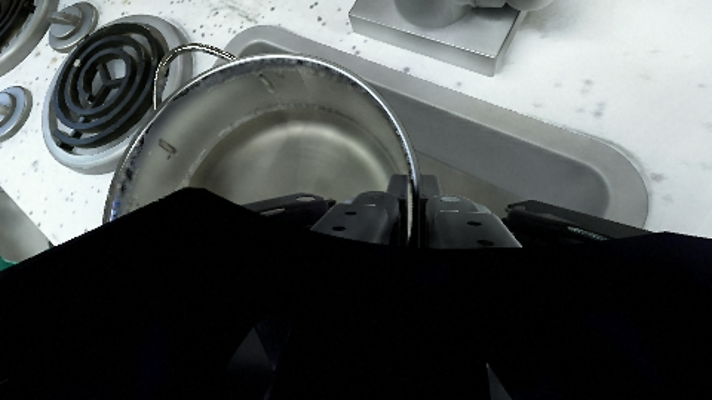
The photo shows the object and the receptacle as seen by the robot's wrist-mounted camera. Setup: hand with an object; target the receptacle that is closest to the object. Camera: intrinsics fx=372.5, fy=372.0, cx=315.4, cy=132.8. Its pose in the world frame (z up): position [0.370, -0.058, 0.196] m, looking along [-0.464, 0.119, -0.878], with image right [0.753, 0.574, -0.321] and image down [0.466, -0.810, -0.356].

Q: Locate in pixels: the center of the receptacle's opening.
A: (322, 211)
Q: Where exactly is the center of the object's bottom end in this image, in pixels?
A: (295, 221)
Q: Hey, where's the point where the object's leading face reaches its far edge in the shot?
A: (219, 183)
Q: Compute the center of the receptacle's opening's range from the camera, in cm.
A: 20.6 cm
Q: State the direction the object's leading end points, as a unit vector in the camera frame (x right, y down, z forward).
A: [0.24, 0.37, 0.90]
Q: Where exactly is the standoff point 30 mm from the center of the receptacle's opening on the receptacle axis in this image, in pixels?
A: (303, 200)
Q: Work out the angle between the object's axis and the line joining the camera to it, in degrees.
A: 19
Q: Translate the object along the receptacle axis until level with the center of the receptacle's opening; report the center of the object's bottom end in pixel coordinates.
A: (299, 222)
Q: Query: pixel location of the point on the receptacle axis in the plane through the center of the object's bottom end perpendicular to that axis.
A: (318, 209)
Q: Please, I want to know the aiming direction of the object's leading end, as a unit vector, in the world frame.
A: [-0.06, -0.06, -1.00]
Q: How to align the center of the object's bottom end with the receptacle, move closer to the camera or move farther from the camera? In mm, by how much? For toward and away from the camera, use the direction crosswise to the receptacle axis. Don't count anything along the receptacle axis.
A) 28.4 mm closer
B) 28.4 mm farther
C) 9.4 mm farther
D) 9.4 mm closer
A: D
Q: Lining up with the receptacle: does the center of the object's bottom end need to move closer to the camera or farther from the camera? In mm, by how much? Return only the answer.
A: 9.4 mm closer
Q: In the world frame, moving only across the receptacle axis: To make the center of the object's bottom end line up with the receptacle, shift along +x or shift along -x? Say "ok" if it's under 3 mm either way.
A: +x
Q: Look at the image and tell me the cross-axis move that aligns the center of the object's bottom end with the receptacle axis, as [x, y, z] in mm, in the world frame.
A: [7.3, 12.3, 0.0]
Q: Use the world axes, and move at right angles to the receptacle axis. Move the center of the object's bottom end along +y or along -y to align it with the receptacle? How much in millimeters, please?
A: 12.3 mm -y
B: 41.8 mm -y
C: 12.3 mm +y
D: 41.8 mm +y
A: C
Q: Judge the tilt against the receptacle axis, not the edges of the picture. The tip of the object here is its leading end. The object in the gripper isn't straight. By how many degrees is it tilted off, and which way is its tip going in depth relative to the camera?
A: 4°, tip away from the camera
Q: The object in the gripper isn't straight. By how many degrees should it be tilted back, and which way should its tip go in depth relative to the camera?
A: 4°, tip toward the camera
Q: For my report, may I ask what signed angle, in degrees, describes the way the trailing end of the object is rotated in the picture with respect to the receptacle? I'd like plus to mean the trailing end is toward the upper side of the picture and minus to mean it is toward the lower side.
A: +3°
